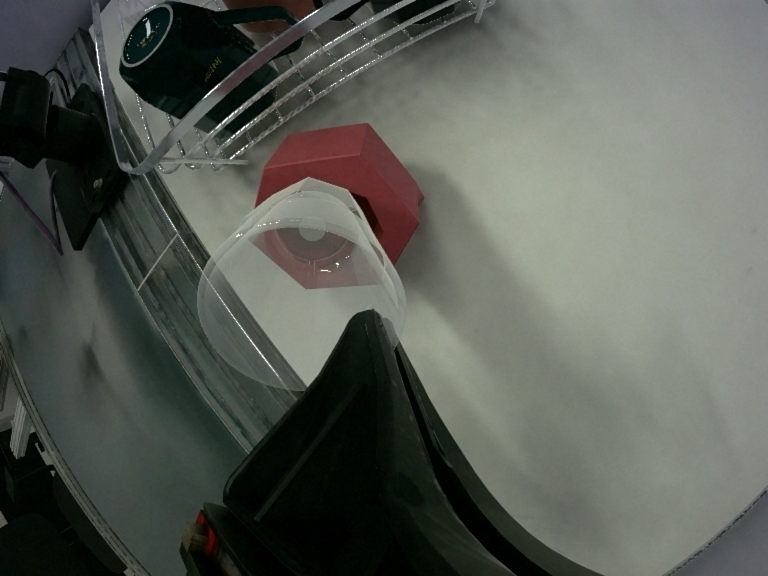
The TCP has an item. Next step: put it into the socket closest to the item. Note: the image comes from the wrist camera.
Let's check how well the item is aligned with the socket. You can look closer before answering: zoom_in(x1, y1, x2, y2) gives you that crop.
zoom_in(120, 100, 490, 470)
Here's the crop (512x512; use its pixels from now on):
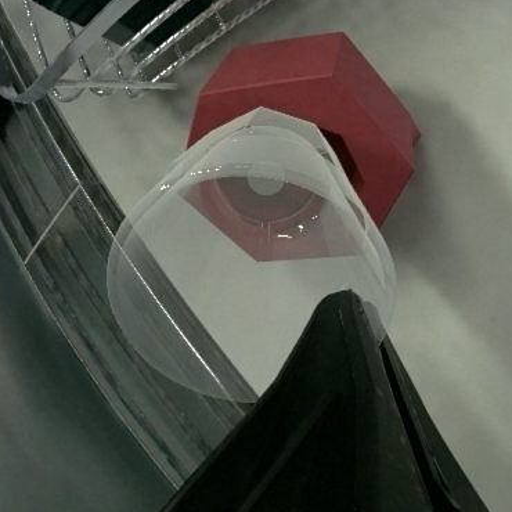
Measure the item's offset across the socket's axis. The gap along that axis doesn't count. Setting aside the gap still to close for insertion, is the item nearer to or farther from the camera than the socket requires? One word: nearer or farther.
nearer
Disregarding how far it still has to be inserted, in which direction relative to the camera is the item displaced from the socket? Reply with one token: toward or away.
toward
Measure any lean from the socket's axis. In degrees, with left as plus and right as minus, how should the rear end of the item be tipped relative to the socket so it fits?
+4°
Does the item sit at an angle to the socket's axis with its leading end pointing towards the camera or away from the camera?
Away
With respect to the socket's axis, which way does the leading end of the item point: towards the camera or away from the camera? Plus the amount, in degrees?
Away, 13°
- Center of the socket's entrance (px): (288, 181)
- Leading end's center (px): (266, 174)
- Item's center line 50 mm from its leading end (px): (255, 252)
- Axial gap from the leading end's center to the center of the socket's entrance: 11 mm
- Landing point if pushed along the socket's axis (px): (272, 157)
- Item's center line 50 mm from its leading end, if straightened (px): (232, 282)
